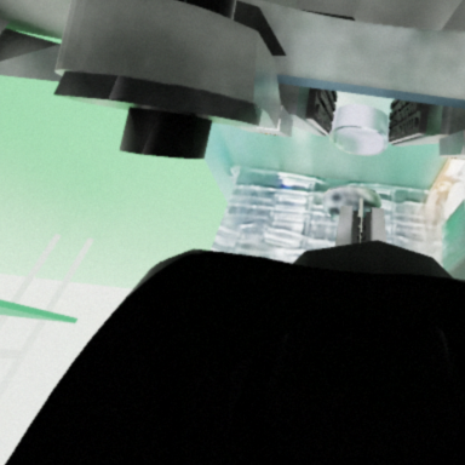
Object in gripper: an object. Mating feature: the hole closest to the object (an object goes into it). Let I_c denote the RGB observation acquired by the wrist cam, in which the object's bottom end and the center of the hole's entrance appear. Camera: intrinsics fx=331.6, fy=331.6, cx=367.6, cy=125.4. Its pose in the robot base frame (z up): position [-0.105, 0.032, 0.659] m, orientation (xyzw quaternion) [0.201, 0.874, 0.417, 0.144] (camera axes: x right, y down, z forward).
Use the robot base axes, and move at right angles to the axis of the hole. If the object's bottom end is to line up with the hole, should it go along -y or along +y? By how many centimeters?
-y, 0.17 cm
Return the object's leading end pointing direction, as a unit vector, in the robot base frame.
[0.19, 0.18, -0.97]
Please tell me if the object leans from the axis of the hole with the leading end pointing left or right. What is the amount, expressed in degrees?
left, 3.4 degrees
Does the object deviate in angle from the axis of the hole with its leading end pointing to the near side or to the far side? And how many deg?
far side, 14.6 degrees
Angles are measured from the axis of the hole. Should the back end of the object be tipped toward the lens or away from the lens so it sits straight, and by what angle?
Away from the lens, 14.6°
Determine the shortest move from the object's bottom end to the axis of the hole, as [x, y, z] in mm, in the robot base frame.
[-1.0, -1.7, 0.0]
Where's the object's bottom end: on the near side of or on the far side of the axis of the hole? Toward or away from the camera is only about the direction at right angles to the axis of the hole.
far side
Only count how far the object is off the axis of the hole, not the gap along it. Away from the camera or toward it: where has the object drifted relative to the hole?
Away from it
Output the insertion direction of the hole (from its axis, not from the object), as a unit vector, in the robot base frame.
[0.00, 0.00, -1.00]
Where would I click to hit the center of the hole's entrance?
(358, 141)
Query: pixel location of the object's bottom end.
(351, 201)
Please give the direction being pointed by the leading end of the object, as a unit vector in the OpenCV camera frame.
[0.00, -0.62, 0.79]
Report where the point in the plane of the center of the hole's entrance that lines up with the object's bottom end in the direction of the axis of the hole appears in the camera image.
(358, 143)
